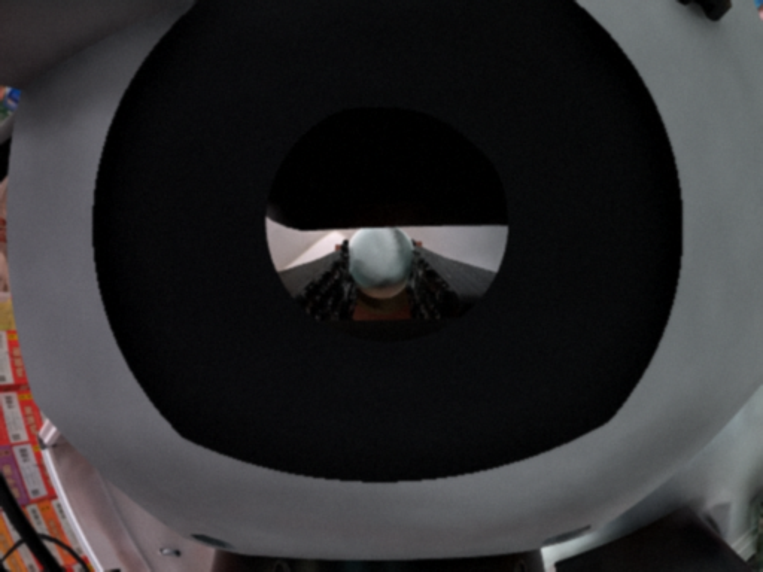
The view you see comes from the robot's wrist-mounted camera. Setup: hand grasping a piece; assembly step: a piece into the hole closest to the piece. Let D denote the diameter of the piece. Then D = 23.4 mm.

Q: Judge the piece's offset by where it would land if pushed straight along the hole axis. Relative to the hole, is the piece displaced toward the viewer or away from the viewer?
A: Away from the viewer
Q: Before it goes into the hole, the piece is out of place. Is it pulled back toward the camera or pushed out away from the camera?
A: Pushed out
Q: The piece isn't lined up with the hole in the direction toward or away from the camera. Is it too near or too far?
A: Too far
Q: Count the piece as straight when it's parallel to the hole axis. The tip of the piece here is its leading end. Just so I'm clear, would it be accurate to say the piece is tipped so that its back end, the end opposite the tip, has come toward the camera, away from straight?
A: Yes
